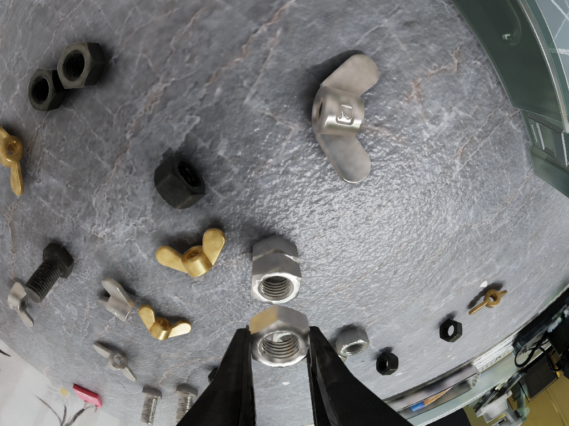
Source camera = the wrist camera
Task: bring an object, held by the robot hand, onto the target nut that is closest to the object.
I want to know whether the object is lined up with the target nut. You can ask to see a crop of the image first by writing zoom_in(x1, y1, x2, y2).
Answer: zoom_in(190, 240, 340, 390)
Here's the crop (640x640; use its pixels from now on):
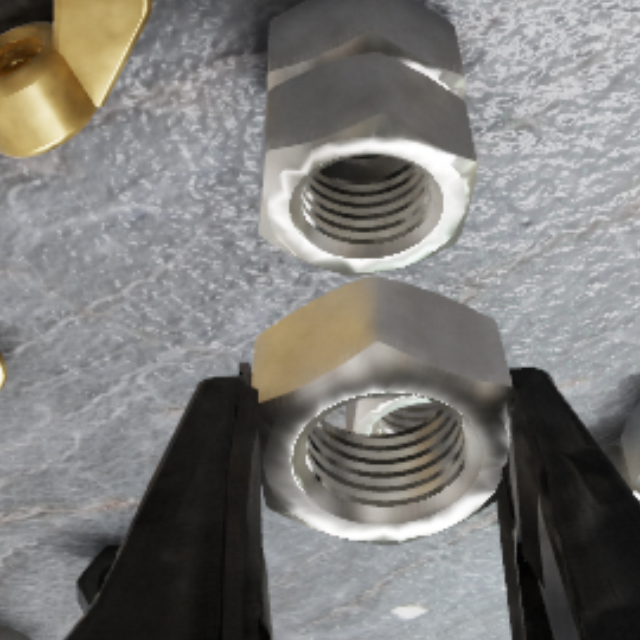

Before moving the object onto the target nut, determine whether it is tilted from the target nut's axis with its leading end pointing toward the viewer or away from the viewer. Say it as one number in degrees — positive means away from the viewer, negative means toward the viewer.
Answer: +15

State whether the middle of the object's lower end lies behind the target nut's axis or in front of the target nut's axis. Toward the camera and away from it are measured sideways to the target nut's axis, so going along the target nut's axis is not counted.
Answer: behind

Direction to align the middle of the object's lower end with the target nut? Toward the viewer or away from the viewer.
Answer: toward
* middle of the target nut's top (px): (365, 209)
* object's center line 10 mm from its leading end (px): (385, 440)
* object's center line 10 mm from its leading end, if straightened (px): (385, 458)
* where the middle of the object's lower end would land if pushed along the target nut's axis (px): (368, 227)
